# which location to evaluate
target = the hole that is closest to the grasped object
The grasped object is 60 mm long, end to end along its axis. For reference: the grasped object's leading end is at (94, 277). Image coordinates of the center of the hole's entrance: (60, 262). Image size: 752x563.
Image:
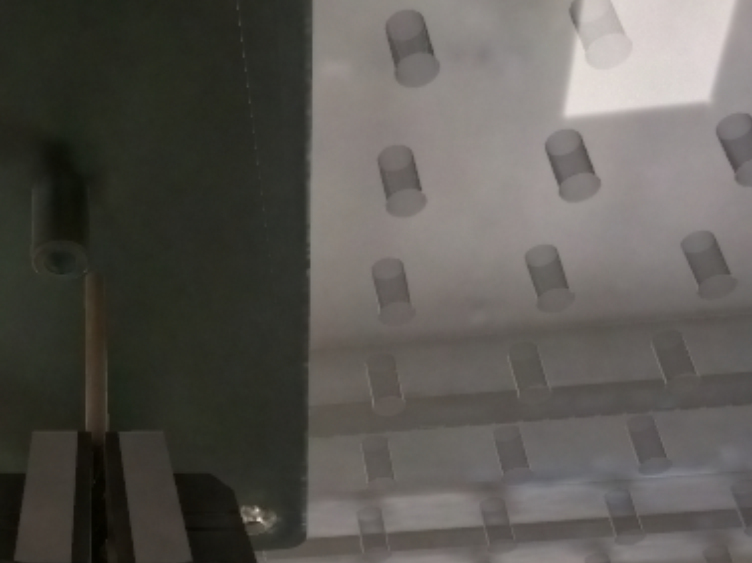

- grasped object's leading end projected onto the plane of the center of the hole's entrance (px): (93, 239)

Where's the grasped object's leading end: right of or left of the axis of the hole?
right
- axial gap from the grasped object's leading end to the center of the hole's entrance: 7 mm
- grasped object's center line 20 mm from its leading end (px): (96, 388)

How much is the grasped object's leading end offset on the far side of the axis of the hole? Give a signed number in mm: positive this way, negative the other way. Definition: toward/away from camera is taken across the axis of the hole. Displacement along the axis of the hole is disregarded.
-4

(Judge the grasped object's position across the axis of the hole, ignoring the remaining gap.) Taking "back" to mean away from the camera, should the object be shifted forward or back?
back

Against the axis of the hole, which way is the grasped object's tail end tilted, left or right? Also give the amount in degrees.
0°

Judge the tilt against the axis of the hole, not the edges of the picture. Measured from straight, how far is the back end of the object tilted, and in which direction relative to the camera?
7°, toward the camera

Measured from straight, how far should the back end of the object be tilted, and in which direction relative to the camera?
7°, away from the camera
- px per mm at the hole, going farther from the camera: 5.1
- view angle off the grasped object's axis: 41°
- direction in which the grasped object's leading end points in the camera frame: [0.00, -0.66, 0.75]
